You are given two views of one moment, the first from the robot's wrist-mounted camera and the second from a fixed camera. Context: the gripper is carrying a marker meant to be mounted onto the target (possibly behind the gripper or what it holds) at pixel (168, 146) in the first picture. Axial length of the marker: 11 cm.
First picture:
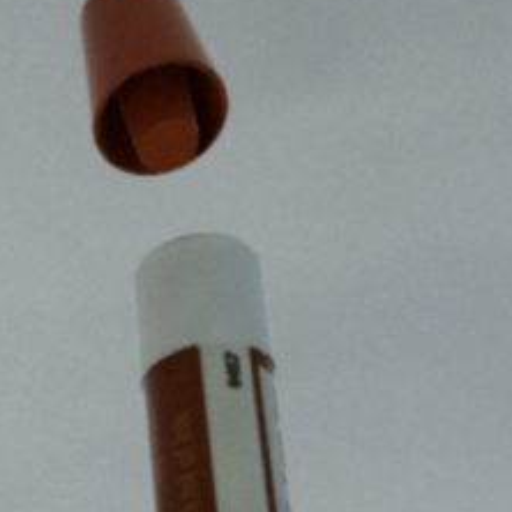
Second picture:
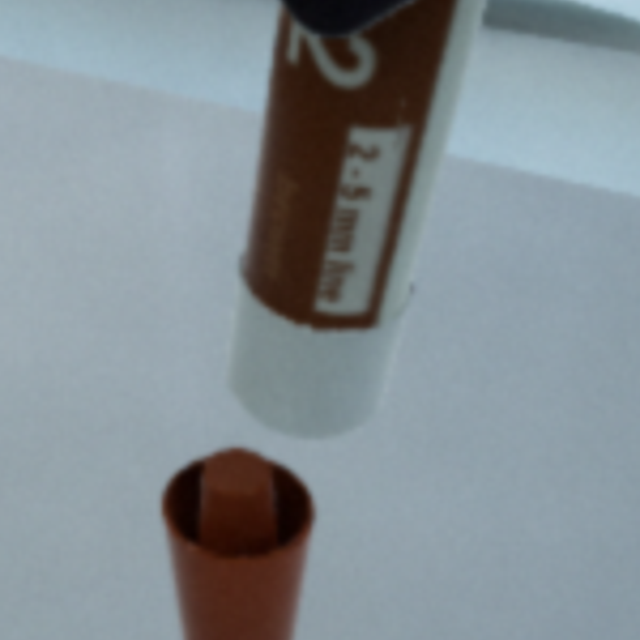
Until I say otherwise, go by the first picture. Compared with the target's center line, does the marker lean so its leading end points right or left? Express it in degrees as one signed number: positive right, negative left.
9
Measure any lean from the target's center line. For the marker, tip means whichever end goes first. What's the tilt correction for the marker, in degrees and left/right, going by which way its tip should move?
9° left
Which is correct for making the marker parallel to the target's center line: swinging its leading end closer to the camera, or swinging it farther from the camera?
farther
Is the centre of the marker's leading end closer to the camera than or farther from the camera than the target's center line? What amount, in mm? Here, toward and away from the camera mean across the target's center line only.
farther, 7.8 mm
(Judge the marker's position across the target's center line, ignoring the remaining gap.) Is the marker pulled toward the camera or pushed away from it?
pushed
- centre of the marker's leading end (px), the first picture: (196, 272)
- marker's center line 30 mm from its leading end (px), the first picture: (217, 468)
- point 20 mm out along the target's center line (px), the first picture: (200, 250)
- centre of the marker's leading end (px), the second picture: (303, 381)
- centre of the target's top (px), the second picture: (237, 469)
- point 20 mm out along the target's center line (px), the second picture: (236, 335)
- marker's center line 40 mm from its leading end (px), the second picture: (360, 84)
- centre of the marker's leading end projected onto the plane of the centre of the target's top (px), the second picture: (300, 488)
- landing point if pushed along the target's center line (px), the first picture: (172, 192)
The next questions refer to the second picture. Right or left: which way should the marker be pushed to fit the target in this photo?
It should be pushed to the left.
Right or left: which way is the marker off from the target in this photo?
It's off to the right.
